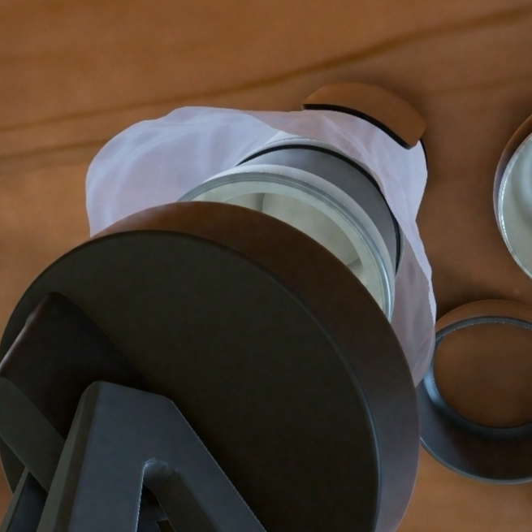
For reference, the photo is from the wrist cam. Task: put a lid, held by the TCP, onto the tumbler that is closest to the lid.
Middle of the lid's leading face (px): (212, 407)
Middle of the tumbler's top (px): (260, 298)
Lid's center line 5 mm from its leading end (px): (200, 417)
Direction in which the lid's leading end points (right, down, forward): [0.40, -0.16, 0.90]
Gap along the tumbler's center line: 79 mm
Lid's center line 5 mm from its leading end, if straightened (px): (204, 421)
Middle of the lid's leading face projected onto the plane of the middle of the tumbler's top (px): (305, 260)
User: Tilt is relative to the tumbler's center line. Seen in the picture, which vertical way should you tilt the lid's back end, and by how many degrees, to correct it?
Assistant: Down, 6°
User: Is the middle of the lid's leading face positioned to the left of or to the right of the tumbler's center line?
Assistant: Right
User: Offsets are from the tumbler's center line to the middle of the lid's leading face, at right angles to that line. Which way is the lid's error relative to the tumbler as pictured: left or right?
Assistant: Right
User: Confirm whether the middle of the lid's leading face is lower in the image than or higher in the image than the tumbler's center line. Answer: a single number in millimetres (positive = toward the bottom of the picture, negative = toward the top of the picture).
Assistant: -12
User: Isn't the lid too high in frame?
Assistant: Yes
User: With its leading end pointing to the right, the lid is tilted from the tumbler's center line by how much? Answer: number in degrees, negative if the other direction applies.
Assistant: 8
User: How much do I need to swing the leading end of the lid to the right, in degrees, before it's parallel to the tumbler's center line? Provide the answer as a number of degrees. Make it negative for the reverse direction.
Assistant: -8
